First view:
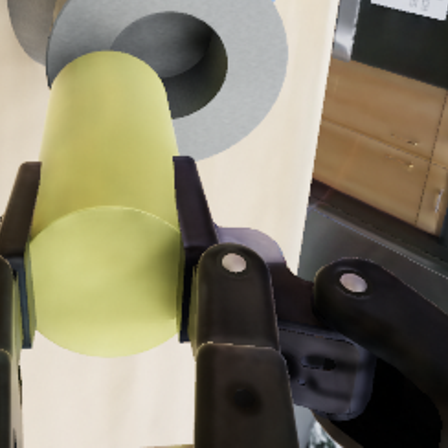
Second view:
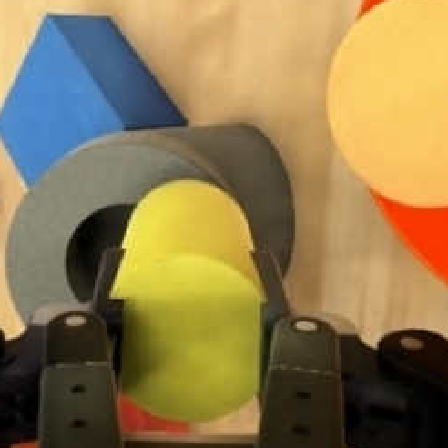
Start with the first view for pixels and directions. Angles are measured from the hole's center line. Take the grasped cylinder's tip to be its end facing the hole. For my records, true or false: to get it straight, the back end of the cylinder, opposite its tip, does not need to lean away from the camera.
False
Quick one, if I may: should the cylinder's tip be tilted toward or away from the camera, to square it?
Toward
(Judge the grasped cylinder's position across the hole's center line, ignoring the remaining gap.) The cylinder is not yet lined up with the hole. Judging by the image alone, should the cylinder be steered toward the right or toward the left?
Toward the right
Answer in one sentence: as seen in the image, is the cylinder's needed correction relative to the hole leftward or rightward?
Its needed correction is rightward.
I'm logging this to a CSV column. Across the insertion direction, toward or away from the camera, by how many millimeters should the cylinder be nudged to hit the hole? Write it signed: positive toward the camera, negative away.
8.3
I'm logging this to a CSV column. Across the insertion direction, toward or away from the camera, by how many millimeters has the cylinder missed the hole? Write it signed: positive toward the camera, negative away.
-8.3
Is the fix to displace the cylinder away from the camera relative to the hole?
No
